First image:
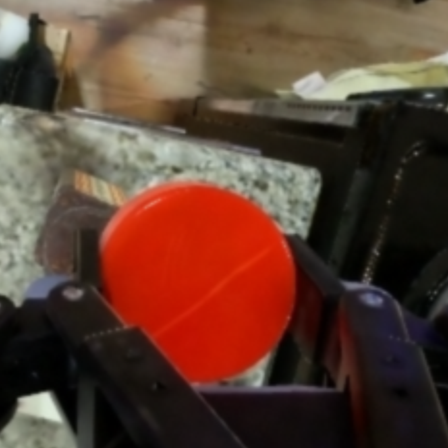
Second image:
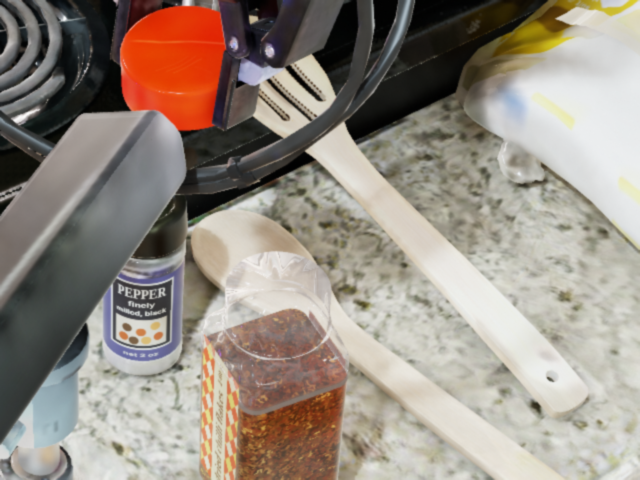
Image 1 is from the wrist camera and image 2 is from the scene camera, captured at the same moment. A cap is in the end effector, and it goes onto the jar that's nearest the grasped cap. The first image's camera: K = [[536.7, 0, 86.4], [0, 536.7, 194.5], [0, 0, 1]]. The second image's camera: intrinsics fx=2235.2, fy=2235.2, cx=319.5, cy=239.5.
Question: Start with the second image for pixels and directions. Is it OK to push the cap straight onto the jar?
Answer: Not yet. Swing the cap's tail end 4 deg right and 5 deg farther from the camera, pivoting on its leading end. Move the cap 4.6 cm right and 0.9 cm farther from the camera. Then slide it straight on.

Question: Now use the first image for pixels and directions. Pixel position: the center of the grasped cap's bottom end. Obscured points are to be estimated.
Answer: (182, 270)

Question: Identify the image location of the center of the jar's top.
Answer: (87, 260)

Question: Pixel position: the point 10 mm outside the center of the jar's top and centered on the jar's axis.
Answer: (87, 265)

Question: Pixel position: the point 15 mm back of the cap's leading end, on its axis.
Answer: (192, 281)

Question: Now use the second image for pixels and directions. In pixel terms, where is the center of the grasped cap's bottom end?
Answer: (187, 85)

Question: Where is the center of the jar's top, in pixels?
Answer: (278, 288)

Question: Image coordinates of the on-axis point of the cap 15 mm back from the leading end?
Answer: (186, 60)

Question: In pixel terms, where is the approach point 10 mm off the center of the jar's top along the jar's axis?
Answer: (279, 273)

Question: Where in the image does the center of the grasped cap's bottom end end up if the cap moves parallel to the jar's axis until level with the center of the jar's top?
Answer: (180, 296)

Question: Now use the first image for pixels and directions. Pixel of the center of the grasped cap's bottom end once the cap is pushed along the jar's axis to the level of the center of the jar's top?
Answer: (141, 196)

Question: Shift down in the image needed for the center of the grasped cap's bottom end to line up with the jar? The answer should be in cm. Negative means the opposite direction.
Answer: +3.6

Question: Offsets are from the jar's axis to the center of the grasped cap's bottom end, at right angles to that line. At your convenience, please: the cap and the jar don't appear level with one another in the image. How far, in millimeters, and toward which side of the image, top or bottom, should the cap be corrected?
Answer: Toward the bottom, 36 mm
